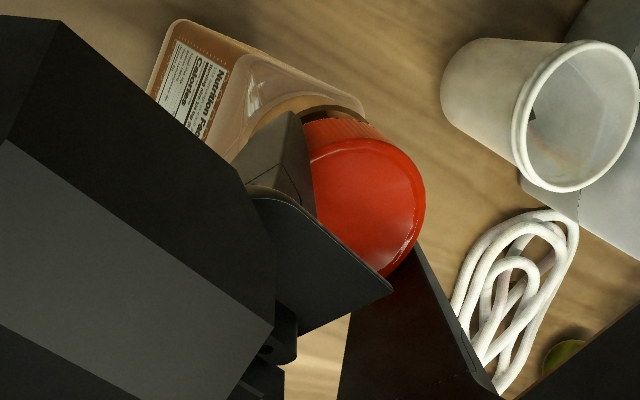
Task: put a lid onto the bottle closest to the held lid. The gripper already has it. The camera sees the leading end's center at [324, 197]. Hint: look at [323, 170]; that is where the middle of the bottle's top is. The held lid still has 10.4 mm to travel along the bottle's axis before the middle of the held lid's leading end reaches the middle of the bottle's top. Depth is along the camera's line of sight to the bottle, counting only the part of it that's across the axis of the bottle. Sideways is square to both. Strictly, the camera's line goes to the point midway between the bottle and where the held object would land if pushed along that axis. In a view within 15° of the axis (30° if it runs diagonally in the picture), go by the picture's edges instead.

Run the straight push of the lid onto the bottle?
No. Tilt the lid's tail end 6.7° toward the top of the picture, pivoting on its leading end. Move the lid 5 mm toward the top of the picture and 2 mm further from the camera. Then push it straight on.
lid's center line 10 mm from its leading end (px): [339, 215]
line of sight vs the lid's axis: 34.7°
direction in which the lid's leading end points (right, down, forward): [-0.36, -0.44, 0.82]
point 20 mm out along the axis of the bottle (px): [359, 197]
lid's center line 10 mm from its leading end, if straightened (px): [343, 212]
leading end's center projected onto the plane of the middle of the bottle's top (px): [307, 184]
